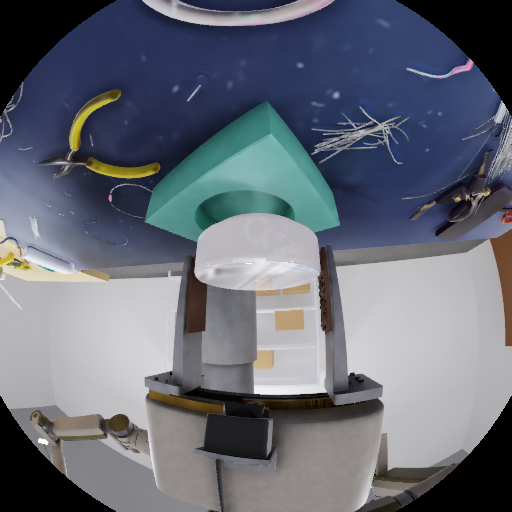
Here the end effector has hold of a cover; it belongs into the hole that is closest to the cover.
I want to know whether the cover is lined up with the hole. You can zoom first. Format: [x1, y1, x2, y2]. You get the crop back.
[80, 40, 350, 310]
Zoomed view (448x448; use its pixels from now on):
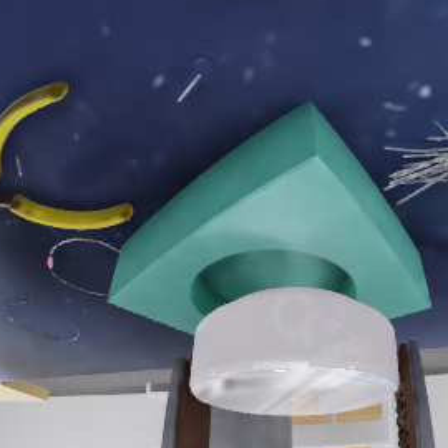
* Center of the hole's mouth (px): x=273, y=300
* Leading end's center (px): x=295, y=327
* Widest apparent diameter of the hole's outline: 167 px
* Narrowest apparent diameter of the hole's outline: 85 px
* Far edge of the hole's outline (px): x=275, y=333
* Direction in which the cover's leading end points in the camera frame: [0.00, -0.94, 0.34]
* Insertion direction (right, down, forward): [-0.02, -0.94, 0.33]
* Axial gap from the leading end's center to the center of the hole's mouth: 22 mm
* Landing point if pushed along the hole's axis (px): x=293, y=281
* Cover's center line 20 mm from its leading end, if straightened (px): x=296, y=374
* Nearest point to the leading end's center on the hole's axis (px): x=273, y=343

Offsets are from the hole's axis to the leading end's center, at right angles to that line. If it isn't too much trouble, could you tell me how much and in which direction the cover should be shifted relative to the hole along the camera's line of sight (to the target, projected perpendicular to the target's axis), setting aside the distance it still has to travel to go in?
17 mm away from the camera

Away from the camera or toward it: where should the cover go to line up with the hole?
Away from it
